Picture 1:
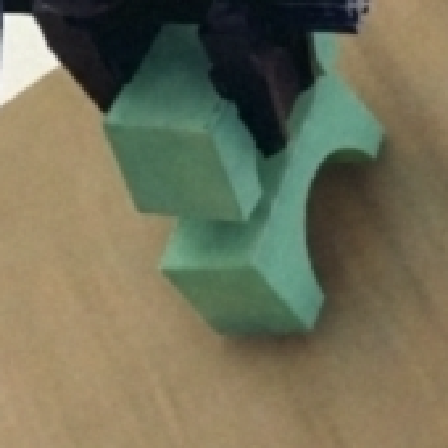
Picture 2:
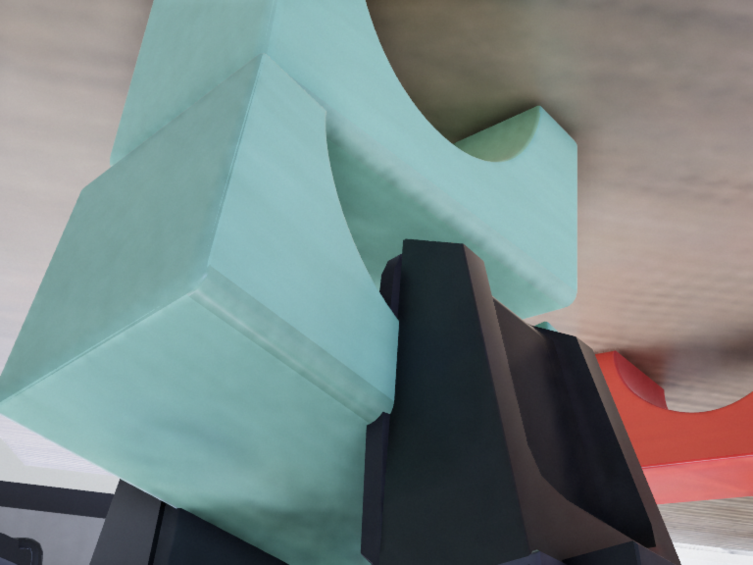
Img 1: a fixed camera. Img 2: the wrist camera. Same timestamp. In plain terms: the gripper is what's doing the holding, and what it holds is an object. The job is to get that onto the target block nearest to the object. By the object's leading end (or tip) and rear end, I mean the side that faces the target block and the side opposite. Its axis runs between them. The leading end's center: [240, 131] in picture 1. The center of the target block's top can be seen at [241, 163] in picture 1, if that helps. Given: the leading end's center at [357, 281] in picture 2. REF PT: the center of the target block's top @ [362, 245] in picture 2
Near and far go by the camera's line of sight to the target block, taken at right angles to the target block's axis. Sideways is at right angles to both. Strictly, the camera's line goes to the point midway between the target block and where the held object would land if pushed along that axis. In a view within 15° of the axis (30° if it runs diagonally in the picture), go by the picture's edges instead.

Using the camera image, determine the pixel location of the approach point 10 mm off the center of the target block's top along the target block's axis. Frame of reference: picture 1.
[220, 139]
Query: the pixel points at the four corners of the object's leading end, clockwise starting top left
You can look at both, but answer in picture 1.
[235, 43], [341, 50], [246, 224], [137, 214]
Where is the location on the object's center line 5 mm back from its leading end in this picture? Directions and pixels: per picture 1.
[234, 116]
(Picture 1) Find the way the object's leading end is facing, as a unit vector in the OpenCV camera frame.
[0.27, 0.73, 0.63]
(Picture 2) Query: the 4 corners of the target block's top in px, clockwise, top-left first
[102, 171], [260, 73], [580, 307], [424, 349]
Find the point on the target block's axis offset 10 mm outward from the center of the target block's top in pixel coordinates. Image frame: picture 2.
[354, 313]
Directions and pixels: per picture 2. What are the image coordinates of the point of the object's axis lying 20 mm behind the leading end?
[340, 418]
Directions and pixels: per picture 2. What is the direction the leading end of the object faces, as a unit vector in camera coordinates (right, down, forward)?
[0.07, -0.74, 0.67]
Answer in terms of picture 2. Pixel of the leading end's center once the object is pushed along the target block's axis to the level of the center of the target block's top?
[363, 225]
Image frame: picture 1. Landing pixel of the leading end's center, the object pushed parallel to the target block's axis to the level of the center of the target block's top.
[257, 150]
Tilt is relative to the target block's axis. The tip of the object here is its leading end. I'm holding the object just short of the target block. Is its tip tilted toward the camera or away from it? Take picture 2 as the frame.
Away from the camera.
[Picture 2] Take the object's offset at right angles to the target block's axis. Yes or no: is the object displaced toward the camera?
Yes
